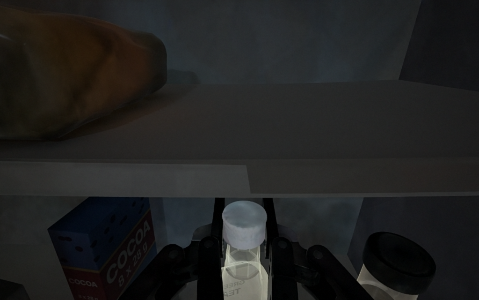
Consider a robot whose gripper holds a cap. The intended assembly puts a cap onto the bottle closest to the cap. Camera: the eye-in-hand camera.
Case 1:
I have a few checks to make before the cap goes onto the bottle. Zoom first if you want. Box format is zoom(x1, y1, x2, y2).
zoom(180, 190, 280, 290)
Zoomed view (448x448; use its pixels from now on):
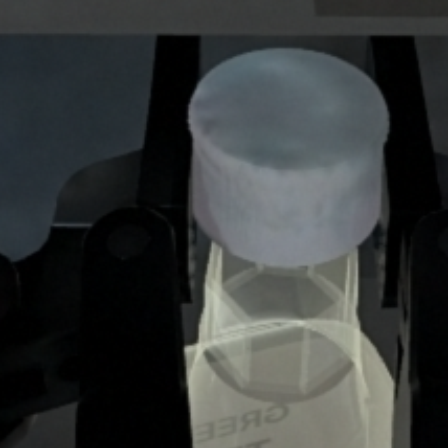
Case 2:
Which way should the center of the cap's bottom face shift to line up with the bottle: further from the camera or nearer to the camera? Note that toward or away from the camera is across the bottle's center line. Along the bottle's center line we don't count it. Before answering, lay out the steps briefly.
Bottom at (285, 192), bottle at (283, 264)
Gap along the axis ≈ 10.6 mm
Pushed straight on, it lands at (282, 243)
Its miss has a component of 20.9 px further from the camera
Scale that way ≈ 4.94 px/mm
Offset = 20.9 / 4.94 = 4.2 mm
Answer: nearer
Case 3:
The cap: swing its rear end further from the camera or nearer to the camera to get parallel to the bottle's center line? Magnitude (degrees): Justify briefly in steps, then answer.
If it were straight, the cap would be seen about 47° from end-on
It's seen about 48° from end-on
Its rear end leans 48 - 47 = 1° further from the camera, so its bottom points nearer to the camera
Answer: nearer, 1°
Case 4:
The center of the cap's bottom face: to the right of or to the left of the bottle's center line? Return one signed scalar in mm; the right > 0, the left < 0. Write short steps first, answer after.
Bottom at (285, 192), bottle at (283, 264)
Gap along the axis ≈ 10.6 mm
Pushed straight on, it lands at (282, 243)
Its miss has a component of 2.0 px to the left
Scale that way ≈ 6.32 px/mm
Offset = 2.0 / 6.32 = 0.3 mm
Answer: -0.3
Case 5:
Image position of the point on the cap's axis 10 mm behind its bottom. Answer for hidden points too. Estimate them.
(287, 139)
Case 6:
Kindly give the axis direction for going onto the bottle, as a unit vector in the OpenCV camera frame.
[-0.04, 0.92, 0.38]
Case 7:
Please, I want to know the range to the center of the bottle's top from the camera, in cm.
17.1 cm
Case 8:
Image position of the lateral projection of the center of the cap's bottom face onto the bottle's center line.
(286, 212)
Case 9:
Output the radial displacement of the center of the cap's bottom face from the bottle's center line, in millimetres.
4.2 mm
